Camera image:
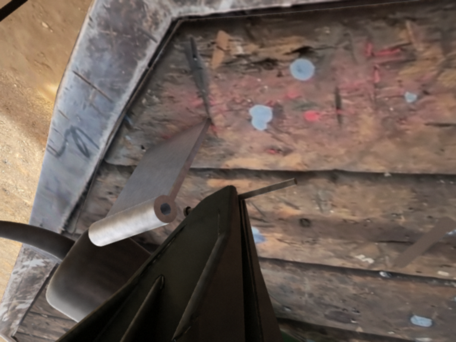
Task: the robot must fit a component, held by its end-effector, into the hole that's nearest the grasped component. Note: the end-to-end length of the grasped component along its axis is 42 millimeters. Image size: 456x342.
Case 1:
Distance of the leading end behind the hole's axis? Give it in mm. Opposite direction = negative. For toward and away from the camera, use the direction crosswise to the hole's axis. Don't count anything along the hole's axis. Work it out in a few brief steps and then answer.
Leading end at (187, 212), hole at (165, 209)
Gap along the axis ≈ 16.2 mm
Pushed straight in, it lands at (158, 222)
Its miss has a component of 11.1 px toward the viewer
Scale that way ≈ 2.18 px/mm
Offset = 11.1 / 2.18 = 5.1 mm
Answer: -5.1
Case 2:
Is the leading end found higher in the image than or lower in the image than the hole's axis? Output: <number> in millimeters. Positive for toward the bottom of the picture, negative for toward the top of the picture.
3.7
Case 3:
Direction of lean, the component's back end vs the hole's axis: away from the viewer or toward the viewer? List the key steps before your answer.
Leading end at (187, 212)
30 mm back along its center line: (261, 191)
If it were straight, that would be at (250, 190)
The difference has a component of 11.6 px away from the viewer
At about 2.15 px/mm, that's 11.6 / 2.15 = 5.4 mm
Its back end leans asin(5.4 / 30) = 10° that way, so its leading end points toward the viewer
Answer: Away
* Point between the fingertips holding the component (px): (203, 211)
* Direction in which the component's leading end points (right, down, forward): [-0.80, 0.26, 0.53]
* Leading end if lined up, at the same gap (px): (193, 198)
